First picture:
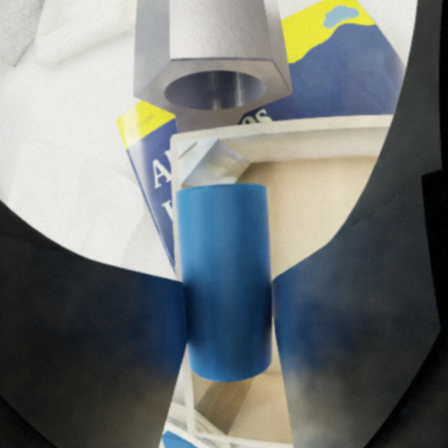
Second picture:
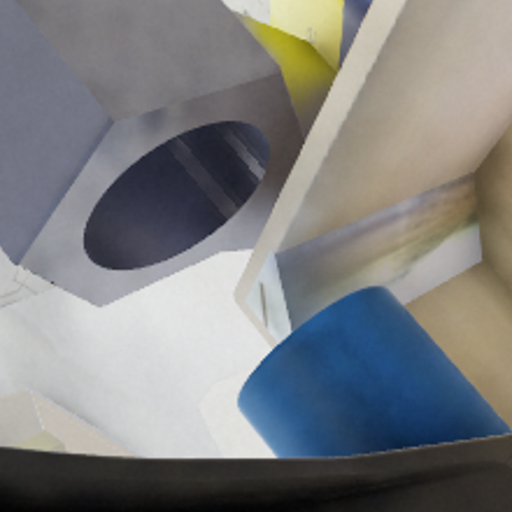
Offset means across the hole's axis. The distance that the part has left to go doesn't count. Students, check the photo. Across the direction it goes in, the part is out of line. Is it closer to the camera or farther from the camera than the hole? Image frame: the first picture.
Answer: Farther
